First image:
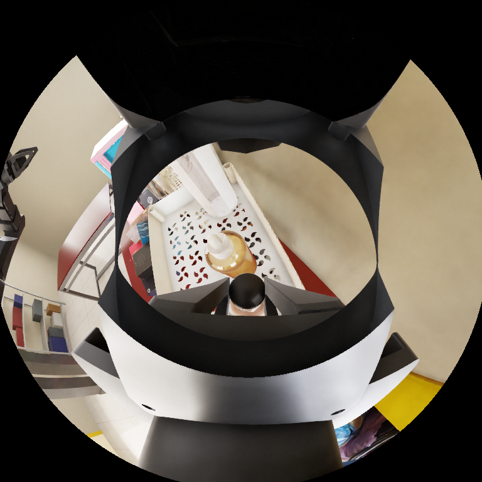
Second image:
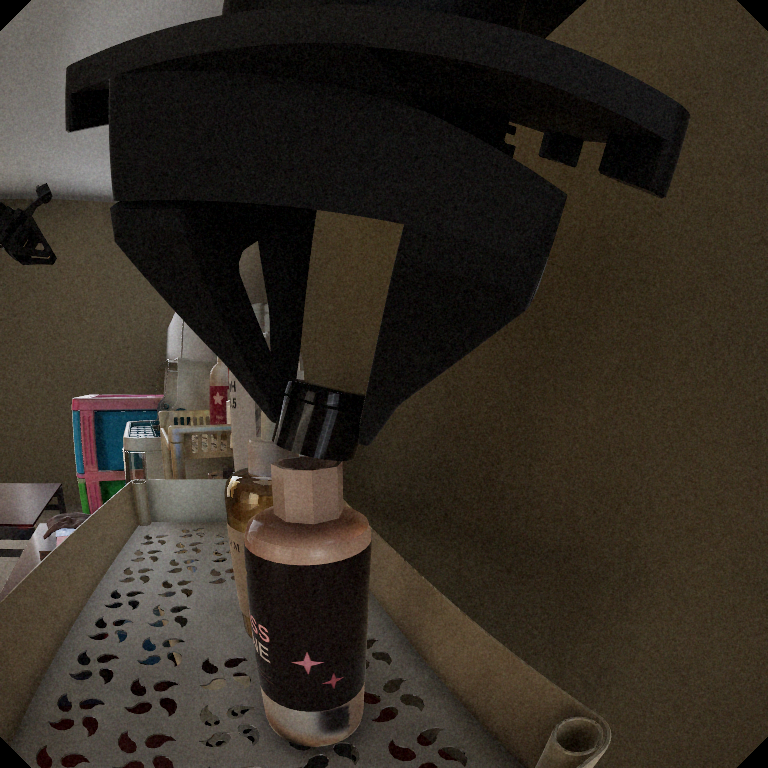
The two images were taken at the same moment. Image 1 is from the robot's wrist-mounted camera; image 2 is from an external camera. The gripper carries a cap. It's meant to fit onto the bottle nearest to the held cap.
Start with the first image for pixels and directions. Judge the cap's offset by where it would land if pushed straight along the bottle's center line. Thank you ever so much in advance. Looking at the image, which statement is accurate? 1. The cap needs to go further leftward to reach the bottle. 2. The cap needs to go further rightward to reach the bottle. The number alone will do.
1
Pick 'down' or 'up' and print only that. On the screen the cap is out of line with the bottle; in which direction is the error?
up
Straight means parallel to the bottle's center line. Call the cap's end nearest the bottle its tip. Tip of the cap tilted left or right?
Left
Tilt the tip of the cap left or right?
Right
